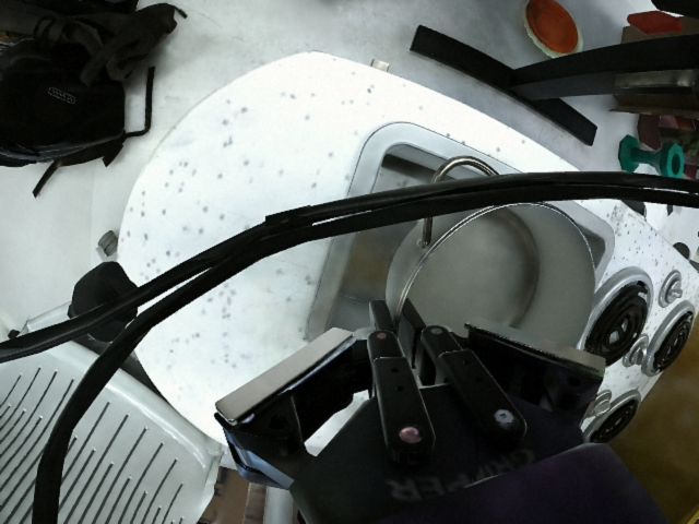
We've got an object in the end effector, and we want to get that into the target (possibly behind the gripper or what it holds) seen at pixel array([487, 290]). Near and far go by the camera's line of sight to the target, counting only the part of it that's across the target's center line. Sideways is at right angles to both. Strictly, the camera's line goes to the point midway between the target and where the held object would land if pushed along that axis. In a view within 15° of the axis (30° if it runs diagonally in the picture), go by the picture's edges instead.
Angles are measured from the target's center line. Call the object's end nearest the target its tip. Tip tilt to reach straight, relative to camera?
2.9° toward the camera.
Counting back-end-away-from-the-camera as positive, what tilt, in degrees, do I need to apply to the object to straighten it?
2.9 degrees
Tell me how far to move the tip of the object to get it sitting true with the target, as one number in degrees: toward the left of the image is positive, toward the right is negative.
-4.2°
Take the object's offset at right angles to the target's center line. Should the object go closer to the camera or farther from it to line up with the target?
Farther
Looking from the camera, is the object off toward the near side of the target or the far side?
Near side
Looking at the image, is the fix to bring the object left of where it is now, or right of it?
The fix is to bring it right.
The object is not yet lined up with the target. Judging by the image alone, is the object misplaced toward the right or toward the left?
Toward the left
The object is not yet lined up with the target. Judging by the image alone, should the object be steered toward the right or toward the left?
Toward the right
